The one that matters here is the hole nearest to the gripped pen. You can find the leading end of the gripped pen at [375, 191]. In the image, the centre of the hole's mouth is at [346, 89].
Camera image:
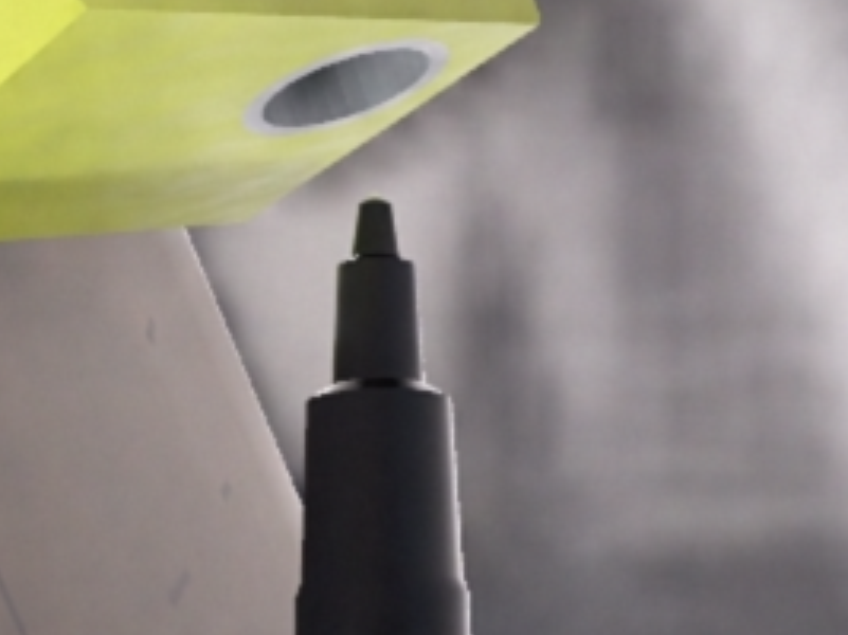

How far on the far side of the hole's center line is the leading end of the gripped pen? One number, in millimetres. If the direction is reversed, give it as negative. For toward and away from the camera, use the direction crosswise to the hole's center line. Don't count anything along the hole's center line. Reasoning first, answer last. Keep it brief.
Leading end at [375, 191], hole at [346, 89]
Gap along the axis ≈ 6.7 mm
Pushed straight in, it lands at [345, 107]
Its miss has a component of 17.4 px further from the camera
Scale that way ≈ 4.34 px/mm
Offset = 17.4 / 4.34 = 4.0 mm
Final answer: 4.0
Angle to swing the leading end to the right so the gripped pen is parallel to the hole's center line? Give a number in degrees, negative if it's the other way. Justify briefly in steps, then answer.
Leading end at [375, 191]
20 mm back along its center line: [379, 474]
If it were straight, that would be at [468, 458]
The difference has a component of 88.1 px to the left
At about 14.71 px/mm, that's 88.1 / 14.71 = 6.0 mm
Its back end leans asin(6.0 / 20) = 17° that way, so its leading end points to the right
Final answer: -17
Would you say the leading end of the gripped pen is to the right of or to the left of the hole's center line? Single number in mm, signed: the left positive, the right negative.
0.5
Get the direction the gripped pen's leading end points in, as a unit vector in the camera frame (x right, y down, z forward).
[-0.03, -0.94, 0.33]
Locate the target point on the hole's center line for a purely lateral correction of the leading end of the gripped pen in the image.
[377, 175]
